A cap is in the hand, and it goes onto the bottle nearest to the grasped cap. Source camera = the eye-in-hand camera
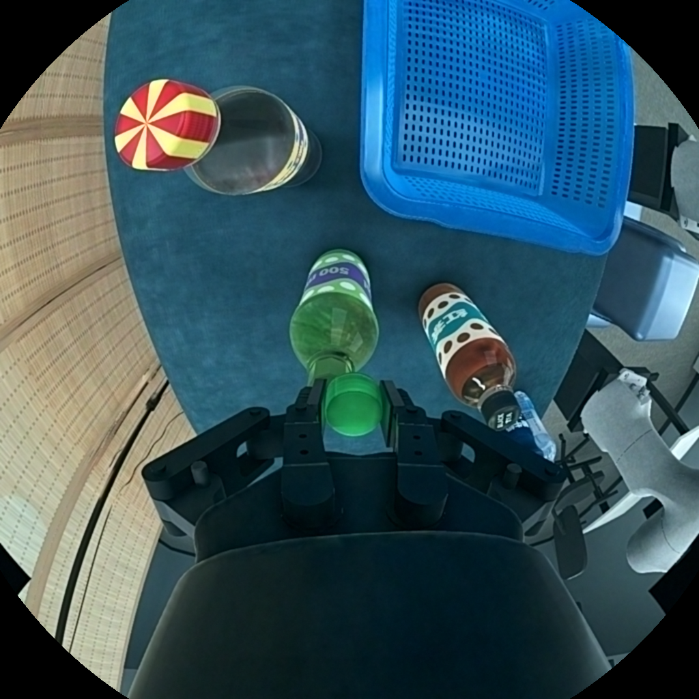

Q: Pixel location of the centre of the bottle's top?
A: (329, 389)
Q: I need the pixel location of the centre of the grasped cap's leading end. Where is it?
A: (353, 396)
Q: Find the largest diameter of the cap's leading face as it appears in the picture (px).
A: 55 px
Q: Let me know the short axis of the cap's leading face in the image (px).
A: 46 px
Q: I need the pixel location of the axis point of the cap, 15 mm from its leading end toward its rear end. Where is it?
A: (353, 411)
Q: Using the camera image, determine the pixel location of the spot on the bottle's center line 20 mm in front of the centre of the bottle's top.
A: (326, 415)
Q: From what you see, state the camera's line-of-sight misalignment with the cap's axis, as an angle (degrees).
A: 31.7°
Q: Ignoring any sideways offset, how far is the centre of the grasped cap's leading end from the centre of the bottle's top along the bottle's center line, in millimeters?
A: 4.9 mm
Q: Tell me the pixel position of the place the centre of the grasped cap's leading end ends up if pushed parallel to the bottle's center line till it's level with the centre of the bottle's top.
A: (353, 390)
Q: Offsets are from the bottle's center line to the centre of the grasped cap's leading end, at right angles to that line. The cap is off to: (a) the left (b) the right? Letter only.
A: b
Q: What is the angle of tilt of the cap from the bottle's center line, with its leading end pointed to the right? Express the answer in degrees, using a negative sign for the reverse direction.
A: 0.7
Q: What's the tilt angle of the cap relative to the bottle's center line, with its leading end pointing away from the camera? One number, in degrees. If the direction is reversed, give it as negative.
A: 12.0
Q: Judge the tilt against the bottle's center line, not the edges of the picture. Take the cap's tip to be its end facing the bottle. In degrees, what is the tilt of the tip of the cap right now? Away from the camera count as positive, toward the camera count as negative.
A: +12.0°
